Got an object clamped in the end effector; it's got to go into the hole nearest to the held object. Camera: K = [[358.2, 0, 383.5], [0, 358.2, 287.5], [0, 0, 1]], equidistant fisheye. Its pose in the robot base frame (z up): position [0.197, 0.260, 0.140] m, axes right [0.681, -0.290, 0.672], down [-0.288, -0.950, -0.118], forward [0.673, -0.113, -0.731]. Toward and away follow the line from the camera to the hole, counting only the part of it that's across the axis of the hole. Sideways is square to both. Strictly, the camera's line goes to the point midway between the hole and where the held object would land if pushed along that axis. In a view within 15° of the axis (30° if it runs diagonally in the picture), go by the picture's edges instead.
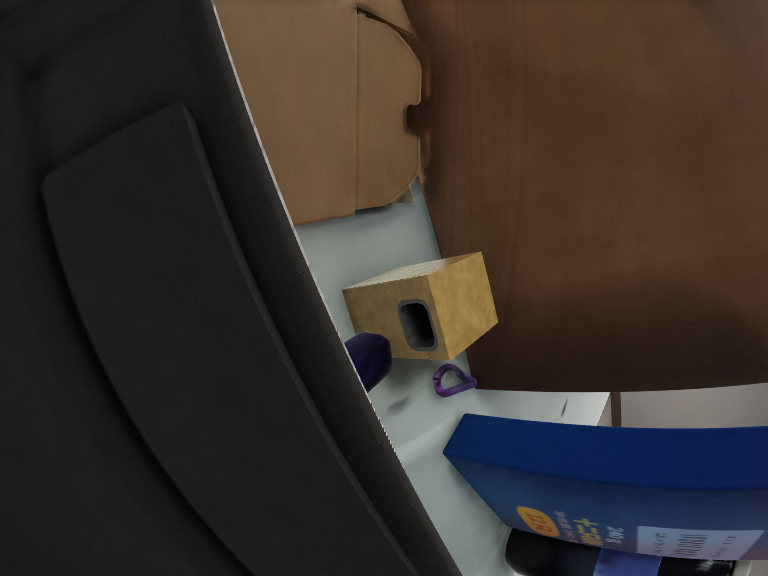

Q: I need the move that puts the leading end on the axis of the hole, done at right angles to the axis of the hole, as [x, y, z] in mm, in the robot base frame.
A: [0.0, 0.1, -0.3]
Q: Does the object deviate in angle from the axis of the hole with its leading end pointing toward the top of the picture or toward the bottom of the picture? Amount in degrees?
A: Up, 7.5 degrees
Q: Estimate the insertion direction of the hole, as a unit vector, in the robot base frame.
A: [1.00, 0.00, 0.00]
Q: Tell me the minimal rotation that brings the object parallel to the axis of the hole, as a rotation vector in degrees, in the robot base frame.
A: [0, -6, -6]
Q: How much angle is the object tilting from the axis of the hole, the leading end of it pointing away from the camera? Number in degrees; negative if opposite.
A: 4.2
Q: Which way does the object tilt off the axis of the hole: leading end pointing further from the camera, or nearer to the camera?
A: Further
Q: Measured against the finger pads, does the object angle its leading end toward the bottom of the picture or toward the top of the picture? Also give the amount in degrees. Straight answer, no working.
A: Down, 0.5 degrees
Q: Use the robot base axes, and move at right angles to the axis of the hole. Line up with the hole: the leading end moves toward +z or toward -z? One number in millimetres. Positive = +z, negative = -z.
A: -0.3
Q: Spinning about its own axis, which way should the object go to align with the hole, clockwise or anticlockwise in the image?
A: It should go anticlockwise.
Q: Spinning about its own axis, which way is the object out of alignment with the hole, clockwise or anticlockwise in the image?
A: It's out clockwise.
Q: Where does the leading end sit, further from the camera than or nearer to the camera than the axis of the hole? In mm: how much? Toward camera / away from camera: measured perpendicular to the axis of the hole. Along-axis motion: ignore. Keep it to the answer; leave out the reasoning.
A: Nearer, 0.2 mm
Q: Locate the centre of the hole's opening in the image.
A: [417, 325]
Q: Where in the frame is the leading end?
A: [380, 347]
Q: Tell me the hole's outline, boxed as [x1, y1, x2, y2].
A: [400, 303, 434, 347]
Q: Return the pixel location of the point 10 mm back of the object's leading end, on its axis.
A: [363, 361]
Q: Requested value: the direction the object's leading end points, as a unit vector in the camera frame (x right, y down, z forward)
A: [0.57, -0.36, 0.74]
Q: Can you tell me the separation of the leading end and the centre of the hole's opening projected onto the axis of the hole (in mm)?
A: 21.7 mm
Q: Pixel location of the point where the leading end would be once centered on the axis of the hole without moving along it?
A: [380, 347]
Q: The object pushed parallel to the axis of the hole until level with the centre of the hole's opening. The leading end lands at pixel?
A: [417, 326]
